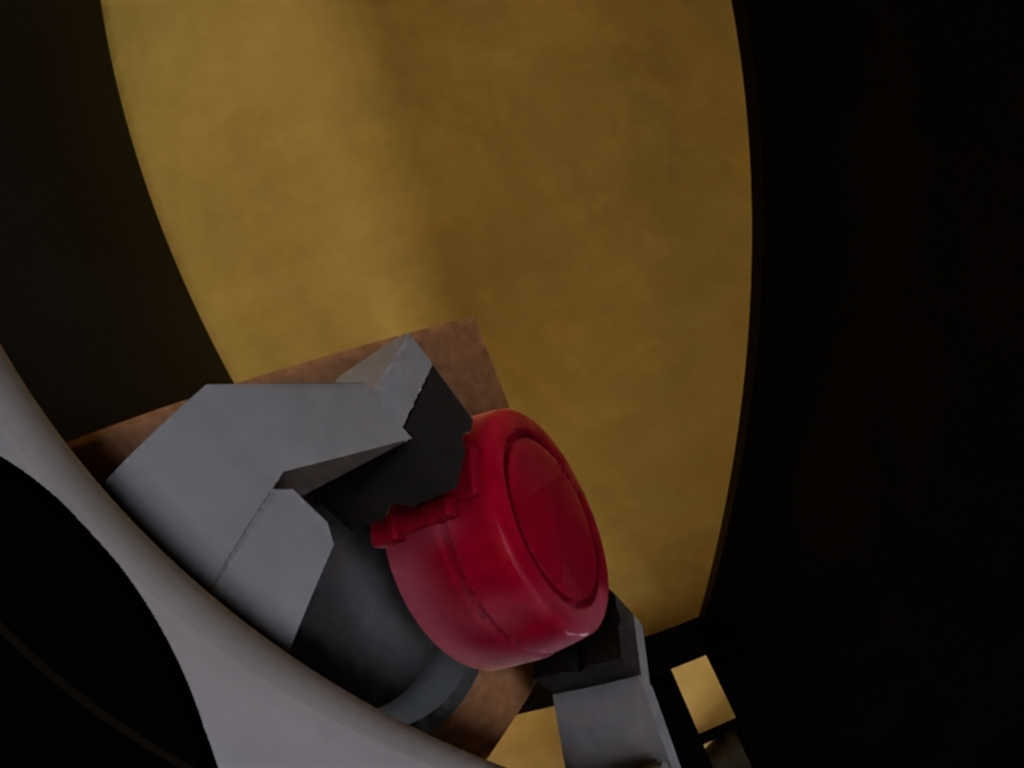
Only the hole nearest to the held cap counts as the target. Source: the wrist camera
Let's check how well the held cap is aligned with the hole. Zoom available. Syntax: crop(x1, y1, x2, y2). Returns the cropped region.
crop(60, 188, 640, 768)
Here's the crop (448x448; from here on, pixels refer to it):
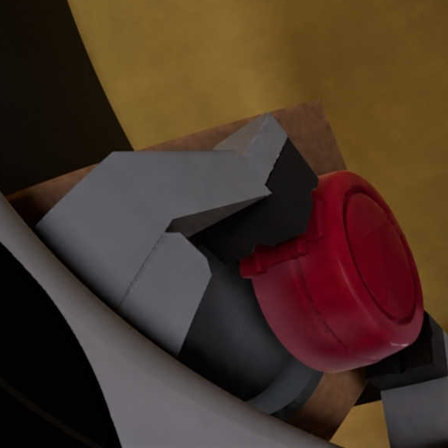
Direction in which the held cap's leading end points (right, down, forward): [-0.84, 0.45, 0.32]
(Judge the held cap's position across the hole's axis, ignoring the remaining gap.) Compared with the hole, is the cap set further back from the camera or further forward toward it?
Further back
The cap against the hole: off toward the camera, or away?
away
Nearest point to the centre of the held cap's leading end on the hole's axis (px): (279, 321)
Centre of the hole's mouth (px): (255, 319)
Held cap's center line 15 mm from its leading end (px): (369, 257)
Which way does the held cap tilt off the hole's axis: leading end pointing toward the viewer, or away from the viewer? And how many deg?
Toward, 7 degrees
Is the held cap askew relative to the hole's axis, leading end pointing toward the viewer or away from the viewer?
Toward
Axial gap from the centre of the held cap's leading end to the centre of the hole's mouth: 7.7 mm
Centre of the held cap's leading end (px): (312, 278)
